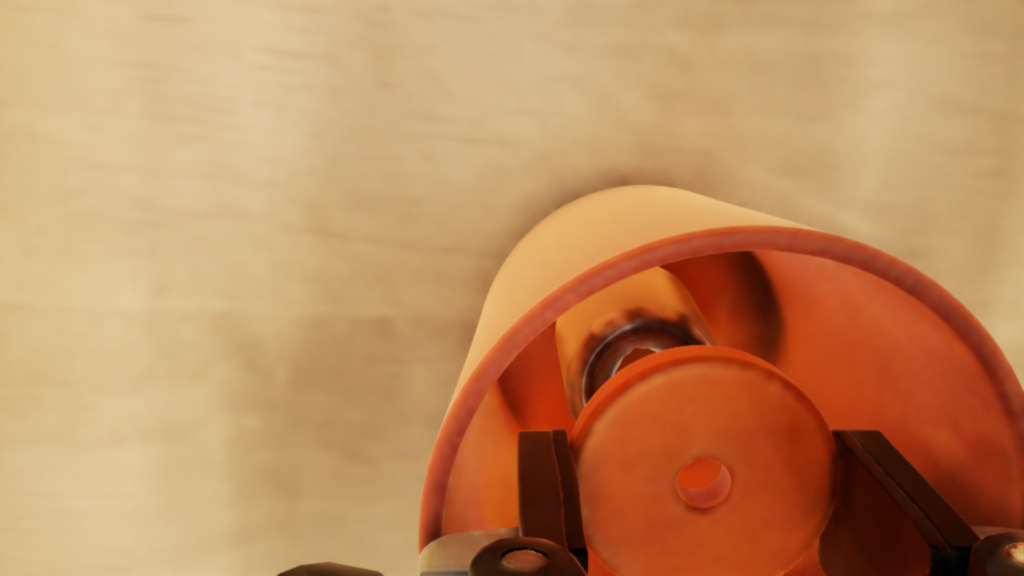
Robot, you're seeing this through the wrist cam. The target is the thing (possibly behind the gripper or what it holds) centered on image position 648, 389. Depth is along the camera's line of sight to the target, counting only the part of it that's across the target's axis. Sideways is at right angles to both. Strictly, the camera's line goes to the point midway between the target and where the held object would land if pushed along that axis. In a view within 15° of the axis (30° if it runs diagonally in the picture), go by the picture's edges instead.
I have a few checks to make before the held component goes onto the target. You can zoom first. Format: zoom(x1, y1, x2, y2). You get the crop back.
zoom(530, 126, 980, 576)
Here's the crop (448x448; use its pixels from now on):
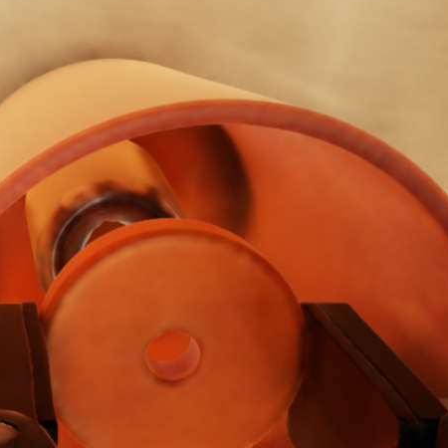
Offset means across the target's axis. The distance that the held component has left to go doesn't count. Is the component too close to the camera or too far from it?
Too far
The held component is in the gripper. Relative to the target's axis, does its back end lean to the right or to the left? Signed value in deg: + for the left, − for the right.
-1
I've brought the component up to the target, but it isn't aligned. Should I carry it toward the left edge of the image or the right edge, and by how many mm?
The left edge, 2.3 mm
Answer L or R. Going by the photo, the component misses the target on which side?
R
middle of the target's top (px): (117, 262)
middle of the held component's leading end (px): (164, 336)
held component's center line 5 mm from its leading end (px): (171, 350)
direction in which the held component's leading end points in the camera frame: [-0.04, -0.25, 0.97]
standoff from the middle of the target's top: 27.3 mm
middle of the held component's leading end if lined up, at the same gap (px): (144, 329)
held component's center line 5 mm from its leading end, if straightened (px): (170, 350)
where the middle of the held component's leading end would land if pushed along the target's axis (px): (134, 268)
